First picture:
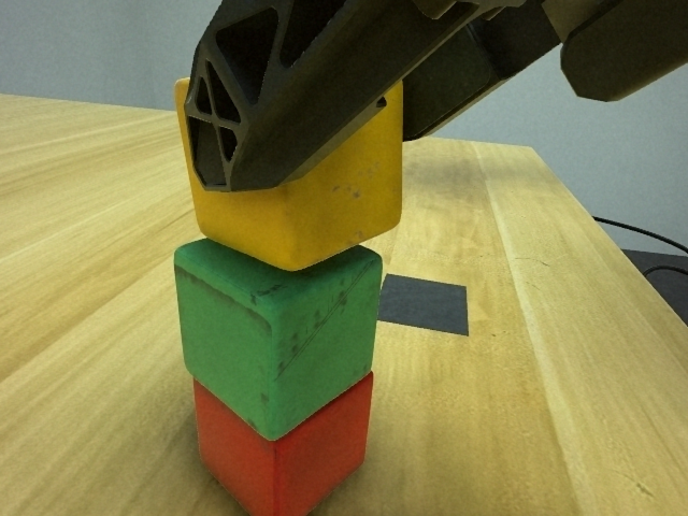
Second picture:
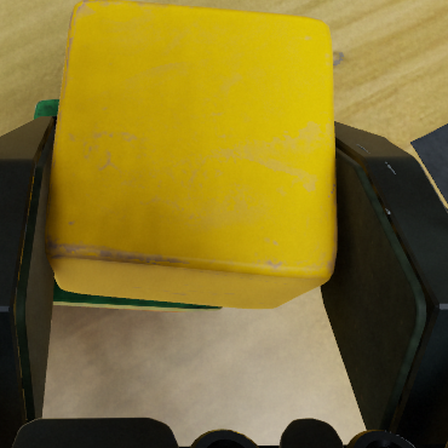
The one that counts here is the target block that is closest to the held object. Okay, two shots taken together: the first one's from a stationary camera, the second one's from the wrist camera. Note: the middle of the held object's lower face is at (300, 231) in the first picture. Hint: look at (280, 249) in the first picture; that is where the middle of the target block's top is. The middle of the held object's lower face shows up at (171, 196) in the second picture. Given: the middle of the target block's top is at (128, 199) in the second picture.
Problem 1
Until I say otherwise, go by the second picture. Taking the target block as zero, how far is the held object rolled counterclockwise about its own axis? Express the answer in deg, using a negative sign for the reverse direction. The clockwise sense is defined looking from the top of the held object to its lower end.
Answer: -2.4
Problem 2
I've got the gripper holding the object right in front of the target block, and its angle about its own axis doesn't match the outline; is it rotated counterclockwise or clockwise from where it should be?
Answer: It's rotated 2.4° clockwise from where it should be.
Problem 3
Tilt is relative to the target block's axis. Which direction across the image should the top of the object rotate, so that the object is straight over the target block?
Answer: Right
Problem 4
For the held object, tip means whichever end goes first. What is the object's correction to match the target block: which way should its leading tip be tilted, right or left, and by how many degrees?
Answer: Left, 2.9 degrees
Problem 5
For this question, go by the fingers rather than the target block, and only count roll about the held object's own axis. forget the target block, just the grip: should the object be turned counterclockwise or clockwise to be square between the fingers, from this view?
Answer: counterclockwise
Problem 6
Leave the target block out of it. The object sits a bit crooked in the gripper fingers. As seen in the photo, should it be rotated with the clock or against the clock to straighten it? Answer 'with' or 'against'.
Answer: against
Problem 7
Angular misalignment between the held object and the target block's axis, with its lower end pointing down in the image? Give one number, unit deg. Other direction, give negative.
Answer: 5.5
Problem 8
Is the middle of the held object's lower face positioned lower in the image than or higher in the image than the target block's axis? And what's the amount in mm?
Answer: Higher, 0.3 mm
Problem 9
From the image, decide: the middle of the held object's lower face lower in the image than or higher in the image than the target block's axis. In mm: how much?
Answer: Higher, 0.3 mm
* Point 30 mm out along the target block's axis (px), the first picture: (281, 133)
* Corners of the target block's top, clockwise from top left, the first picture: (169, 245), (286, 213), (387, 253), (271, 306)
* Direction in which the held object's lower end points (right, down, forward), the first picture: [0.04, 0.91, 0.40]
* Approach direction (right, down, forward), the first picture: [-0.07, 0.90, 0.42]
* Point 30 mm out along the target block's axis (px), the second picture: (145, 171)
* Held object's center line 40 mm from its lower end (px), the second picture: (196, 126)
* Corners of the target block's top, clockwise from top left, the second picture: (34, 95), (230, 108), (229, 311), (17, 300)
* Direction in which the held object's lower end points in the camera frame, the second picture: [-0.01, 0.36, 0.93]
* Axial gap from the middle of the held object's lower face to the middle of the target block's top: 3.0 mm
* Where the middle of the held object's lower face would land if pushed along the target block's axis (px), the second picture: (169, 198)
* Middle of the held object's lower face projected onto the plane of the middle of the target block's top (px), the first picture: (300, 241)
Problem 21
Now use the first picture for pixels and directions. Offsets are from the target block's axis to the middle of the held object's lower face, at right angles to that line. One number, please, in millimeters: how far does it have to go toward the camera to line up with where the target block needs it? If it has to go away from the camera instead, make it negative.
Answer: +5.9 mm
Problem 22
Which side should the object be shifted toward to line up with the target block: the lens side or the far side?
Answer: the lens side
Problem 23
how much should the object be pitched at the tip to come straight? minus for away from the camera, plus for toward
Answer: -1.8°
